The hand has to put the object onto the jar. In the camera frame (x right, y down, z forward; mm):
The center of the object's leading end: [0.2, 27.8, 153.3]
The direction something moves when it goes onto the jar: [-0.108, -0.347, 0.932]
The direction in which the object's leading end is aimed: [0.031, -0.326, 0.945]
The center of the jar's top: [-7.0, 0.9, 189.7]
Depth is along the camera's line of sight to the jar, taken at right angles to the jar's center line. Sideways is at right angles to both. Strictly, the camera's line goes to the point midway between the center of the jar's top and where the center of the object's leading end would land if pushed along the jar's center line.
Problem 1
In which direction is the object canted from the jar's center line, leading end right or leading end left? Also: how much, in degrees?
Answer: Right, 8°

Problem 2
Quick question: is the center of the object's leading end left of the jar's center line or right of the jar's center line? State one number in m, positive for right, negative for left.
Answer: 0.000

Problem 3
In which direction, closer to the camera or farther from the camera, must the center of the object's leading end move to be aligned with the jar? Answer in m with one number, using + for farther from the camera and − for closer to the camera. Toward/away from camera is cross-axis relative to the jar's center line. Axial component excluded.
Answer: -0.013

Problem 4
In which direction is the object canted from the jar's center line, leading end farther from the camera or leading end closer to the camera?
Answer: Farther
